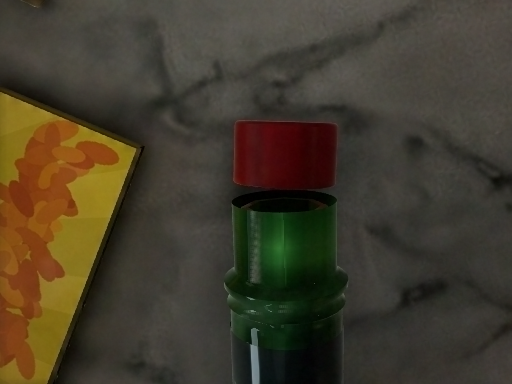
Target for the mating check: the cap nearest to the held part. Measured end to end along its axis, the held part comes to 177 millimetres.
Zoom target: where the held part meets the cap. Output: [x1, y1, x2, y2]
[180, 104, 460, 384]
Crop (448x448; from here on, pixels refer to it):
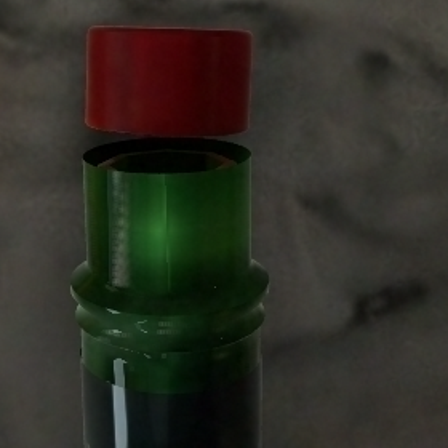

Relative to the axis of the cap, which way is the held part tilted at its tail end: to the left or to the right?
right

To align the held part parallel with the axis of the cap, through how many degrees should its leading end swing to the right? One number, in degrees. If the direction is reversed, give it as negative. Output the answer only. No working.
3

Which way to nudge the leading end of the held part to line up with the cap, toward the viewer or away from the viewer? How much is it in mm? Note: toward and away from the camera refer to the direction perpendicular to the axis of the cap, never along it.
away, 9 mm

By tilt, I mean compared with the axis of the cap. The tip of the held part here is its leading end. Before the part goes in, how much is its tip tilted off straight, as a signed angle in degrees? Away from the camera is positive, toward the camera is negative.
-4°

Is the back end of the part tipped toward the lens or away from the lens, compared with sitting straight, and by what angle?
Away from the lens, 4°
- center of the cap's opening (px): [166, 125]
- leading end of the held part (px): [166, 153]
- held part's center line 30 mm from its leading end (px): [170, 362]
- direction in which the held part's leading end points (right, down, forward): [-0.03, -0.98, -0.20]
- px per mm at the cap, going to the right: 7.0
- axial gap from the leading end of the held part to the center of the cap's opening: 3 mm
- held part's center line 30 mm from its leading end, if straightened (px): [159, 367]
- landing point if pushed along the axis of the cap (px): [167, 133]
